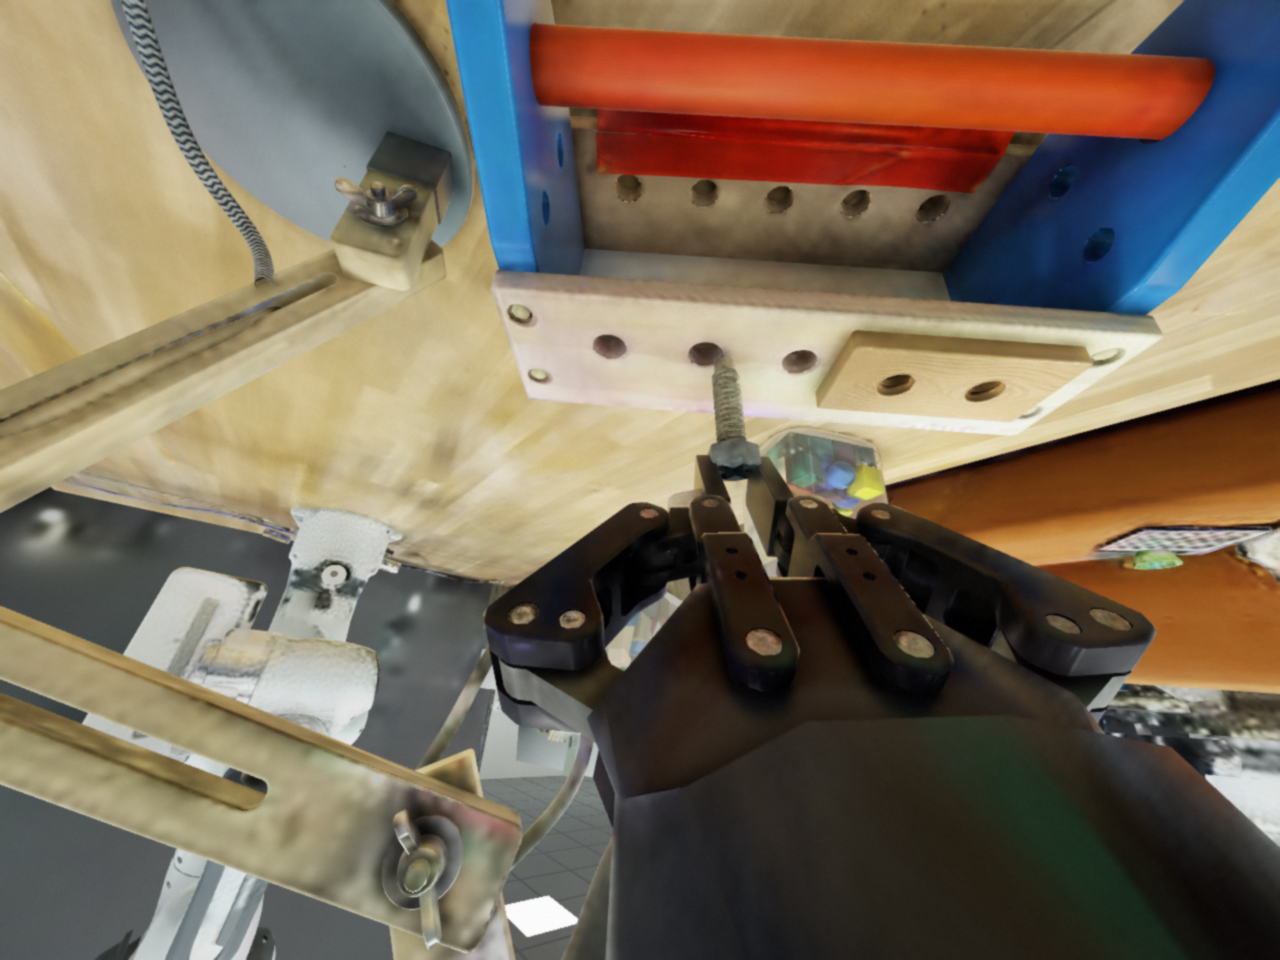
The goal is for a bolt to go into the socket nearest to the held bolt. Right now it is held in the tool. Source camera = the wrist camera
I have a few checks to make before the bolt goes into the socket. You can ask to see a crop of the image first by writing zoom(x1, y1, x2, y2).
zoom(660, 290, 810, 440)
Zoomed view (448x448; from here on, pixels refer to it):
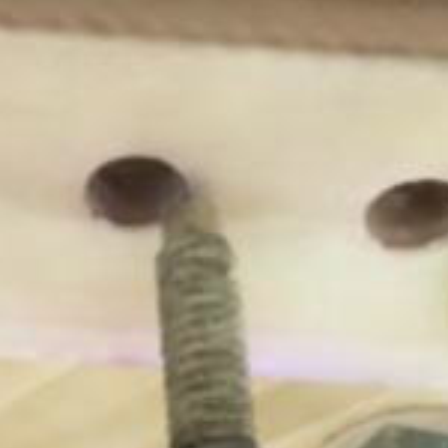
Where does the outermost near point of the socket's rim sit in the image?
[133, 157]
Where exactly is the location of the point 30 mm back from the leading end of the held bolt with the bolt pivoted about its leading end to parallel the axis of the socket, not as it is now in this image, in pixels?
[192, 394]
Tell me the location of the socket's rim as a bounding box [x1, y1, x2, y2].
[84, 157, 185, 226]
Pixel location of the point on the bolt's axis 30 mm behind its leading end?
[207, 399]
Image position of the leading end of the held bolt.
[191, 216]
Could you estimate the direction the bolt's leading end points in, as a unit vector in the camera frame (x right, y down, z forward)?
[0.00, -0.92, 0.40]
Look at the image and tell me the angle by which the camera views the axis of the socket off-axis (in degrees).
48 deg
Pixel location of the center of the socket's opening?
[134, 193]
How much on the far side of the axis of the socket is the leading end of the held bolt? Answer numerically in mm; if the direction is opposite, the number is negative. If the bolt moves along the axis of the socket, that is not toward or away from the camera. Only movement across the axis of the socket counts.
2.1
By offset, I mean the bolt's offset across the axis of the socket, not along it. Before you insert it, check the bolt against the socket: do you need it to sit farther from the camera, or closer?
Closer
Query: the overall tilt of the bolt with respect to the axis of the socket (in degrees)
5 deg
